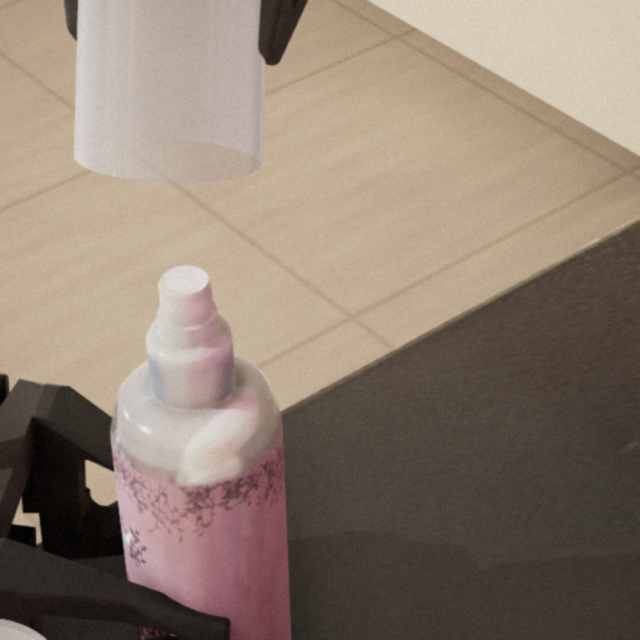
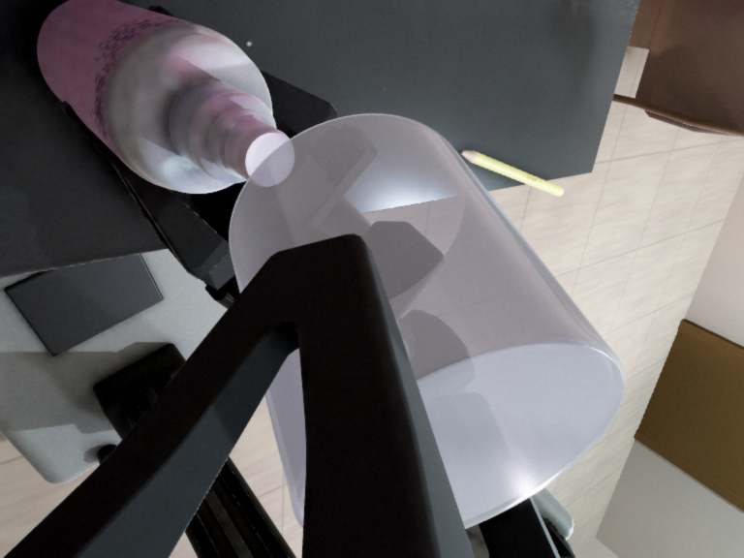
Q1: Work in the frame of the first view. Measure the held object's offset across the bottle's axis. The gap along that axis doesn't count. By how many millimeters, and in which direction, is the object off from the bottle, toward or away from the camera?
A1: 3.4 mm away from the camera
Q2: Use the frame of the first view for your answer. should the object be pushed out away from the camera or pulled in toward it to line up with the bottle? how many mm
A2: pulled in toward the camera, 3.4 mm
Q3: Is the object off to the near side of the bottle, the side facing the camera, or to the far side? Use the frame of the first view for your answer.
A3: far
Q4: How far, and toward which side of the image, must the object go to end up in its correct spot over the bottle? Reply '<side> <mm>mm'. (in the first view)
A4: right 1.2mm
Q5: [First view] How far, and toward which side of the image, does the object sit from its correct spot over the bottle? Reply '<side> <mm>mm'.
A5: left 1.2mm
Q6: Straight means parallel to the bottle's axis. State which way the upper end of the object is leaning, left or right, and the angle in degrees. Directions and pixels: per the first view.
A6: Right, 6.9 degrees
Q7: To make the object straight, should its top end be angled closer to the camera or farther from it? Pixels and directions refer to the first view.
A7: It should be angled closer to the camera.
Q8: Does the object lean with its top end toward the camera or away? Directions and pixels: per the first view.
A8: away
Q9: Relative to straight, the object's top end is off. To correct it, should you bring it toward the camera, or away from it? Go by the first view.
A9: toward
